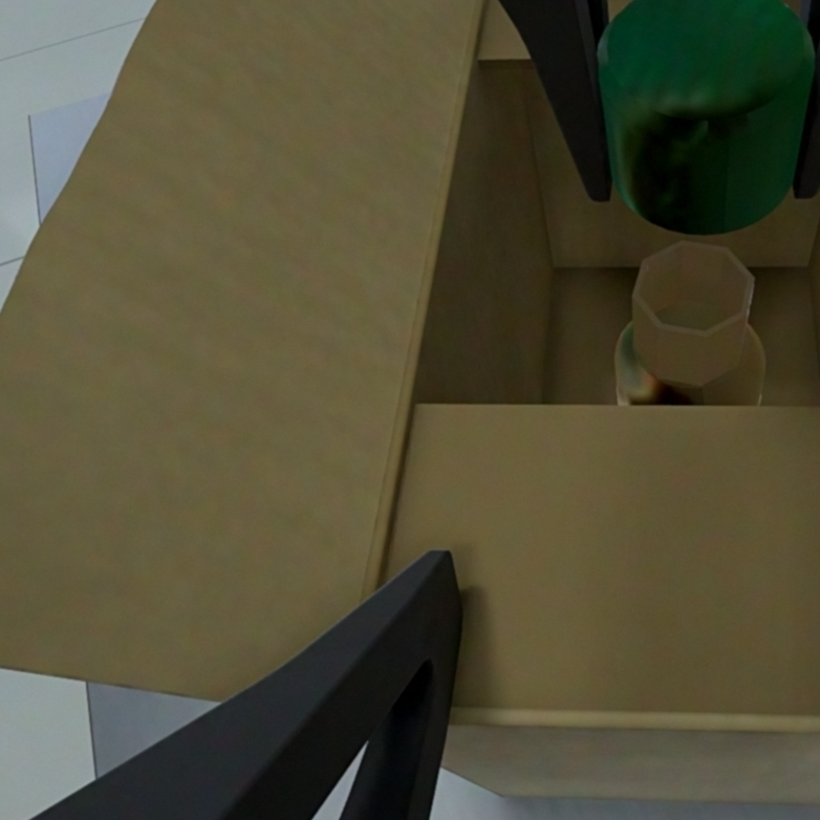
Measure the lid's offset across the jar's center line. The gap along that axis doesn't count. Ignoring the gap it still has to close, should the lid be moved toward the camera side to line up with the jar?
No
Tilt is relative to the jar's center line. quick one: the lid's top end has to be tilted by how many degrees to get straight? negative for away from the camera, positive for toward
-8°
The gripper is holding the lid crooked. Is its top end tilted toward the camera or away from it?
toward
